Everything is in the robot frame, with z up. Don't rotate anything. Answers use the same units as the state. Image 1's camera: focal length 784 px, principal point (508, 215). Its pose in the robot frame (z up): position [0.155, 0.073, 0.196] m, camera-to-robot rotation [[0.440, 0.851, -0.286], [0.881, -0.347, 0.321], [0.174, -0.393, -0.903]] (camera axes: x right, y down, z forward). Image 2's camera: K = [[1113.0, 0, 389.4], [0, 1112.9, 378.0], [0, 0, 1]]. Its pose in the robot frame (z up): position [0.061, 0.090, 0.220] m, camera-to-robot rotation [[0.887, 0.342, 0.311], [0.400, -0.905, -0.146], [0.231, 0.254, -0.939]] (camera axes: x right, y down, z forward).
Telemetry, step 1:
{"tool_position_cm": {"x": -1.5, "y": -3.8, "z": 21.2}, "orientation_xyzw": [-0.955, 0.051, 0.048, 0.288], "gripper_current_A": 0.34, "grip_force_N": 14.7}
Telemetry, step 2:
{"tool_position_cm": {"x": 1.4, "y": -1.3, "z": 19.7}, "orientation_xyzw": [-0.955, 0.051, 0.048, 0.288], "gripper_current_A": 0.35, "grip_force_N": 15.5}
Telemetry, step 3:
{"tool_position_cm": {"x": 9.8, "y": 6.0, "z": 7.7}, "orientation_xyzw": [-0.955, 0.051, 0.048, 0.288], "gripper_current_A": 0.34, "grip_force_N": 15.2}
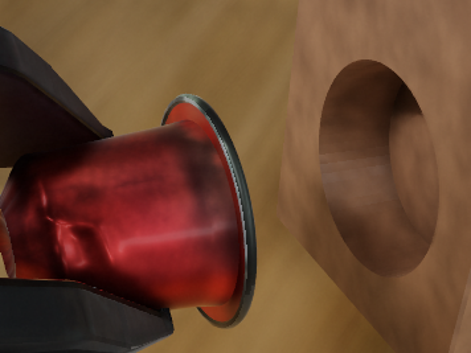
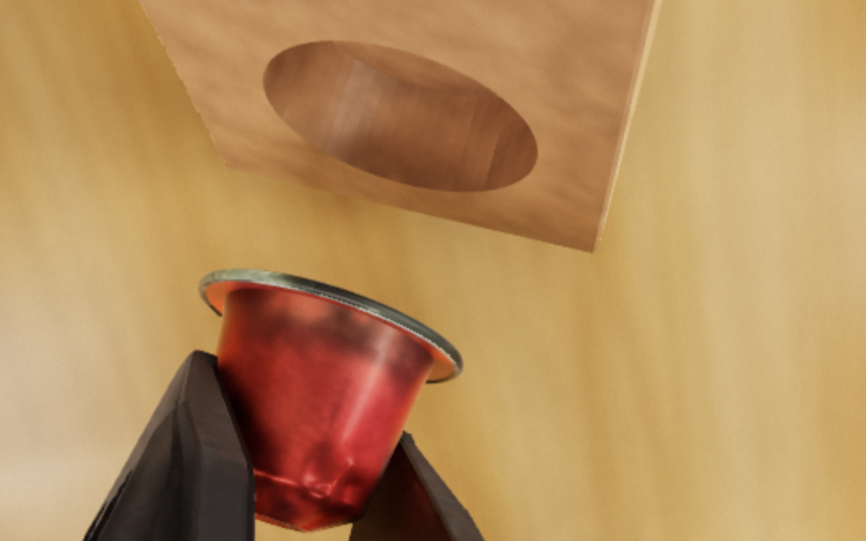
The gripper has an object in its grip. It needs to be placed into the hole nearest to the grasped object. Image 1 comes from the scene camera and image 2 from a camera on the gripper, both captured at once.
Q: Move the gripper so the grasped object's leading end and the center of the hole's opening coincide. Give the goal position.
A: {"x": 9.7, "y": 8.8, "z": 7.0}

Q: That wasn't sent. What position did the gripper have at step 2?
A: {"x": 1.4, "y": -1.3, "z": 19.7}
